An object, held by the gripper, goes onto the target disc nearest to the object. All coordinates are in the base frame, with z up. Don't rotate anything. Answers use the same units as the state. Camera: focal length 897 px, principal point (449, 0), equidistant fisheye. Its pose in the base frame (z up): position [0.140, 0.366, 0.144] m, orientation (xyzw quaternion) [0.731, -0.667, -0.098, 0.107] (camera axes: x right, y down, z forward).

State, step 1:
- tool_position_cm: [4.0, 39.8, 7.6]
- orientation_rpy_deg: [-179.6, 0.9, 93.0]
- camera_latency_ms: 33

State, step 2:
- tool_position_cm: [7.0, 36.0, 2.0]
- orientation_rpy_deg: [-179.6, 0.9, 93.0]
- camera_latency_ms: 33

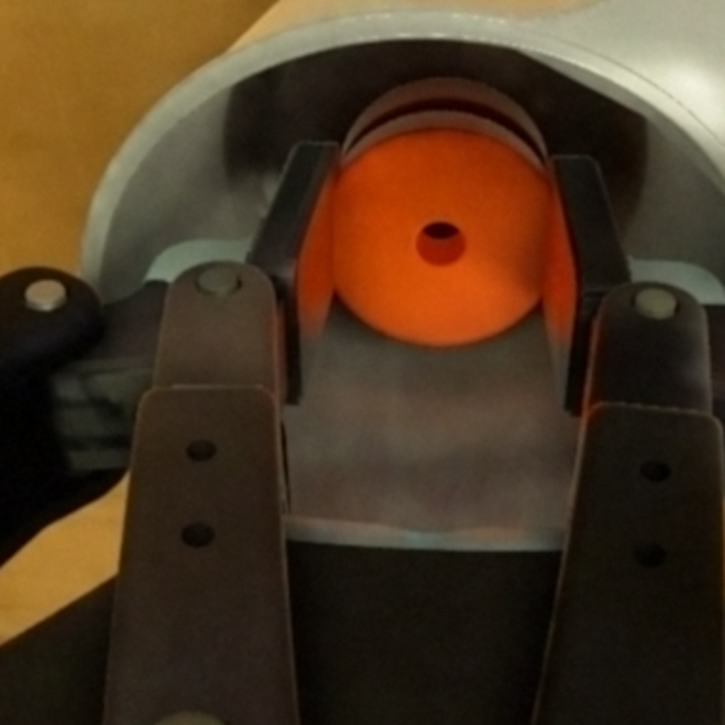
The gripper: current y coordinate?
36.0 cm
